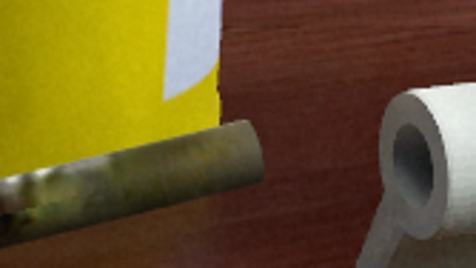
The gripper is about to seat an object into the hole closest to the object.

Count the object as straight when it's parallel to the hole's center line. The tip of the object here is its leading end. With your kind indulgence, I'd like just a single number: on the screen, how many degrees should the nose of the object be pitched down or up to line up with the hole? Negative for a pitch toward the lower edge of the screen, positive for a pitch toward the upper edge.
-6.4°
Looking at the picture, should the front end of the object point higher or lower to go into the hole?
lower
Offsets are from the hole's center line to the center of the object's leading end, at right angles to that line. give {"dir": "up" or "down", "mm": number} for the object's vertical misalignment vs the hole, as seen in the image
{"dir": "up", "mm": 4.1}
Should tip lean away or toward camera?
away
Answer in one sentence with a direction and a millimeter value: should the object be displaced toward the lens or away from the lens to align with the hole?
It should be displaced 7.5 mm toward the lens.
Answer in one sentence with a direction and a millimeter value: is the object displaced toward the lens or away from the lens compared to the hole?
It is displaced 7.5 mm away from the lens.
